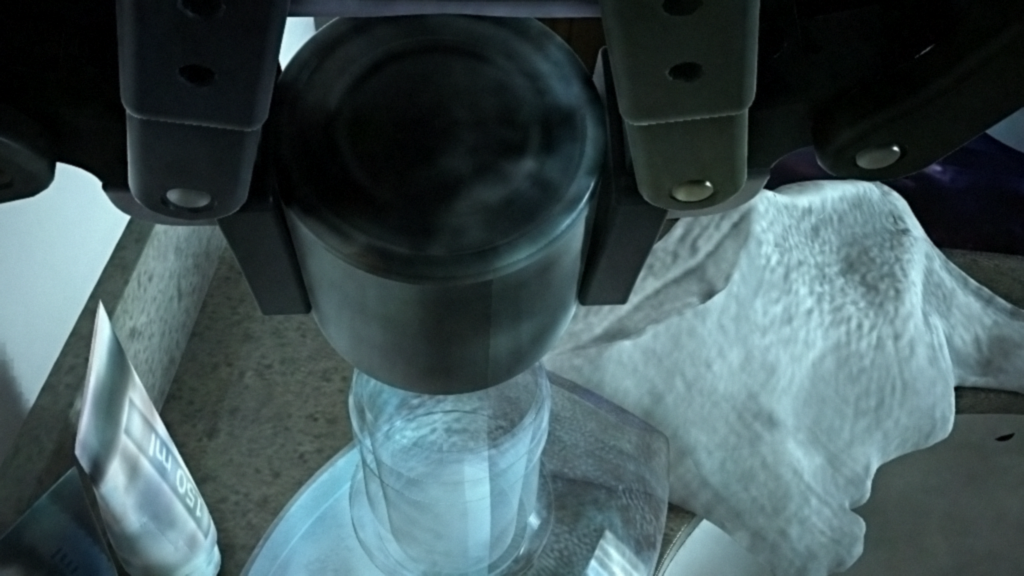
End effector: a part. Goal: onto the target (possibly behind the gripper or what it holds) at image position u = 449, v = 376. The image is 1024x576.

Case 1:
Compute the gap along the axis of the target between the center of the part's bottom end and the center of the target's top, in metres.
0.0300

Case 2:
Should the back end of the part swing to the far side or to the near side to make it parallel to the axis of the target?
far side

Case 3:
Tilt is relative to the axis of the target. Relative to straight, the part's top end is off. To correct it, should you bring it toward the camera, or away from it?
away

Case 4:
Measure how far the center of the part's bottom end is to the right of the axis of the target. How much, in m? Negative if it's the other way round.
-0.0005

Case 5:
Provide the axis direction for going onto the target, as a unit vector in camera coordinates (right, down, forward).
[-0.03, 0.66, 0.75]

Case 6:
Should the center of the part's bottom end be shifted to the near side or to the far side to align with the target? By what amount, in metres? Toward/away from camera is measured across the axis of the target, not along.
0.0007 m to the far side

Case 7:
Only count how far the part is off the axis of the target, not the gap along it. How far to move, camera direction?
0.7 mm away from the camera.

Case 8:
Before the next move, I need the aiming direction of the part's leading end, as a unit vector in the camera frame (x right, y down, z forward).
[-0.05, 0.39, 0.92]

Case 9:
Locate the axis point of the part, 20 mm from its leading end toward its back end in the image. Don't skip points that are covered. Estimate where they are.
(442,206)

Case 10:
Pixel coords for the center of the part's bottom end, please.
(444,266)

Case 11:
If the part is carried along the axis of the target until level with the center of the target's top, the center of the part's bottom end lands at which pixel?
(446,380)
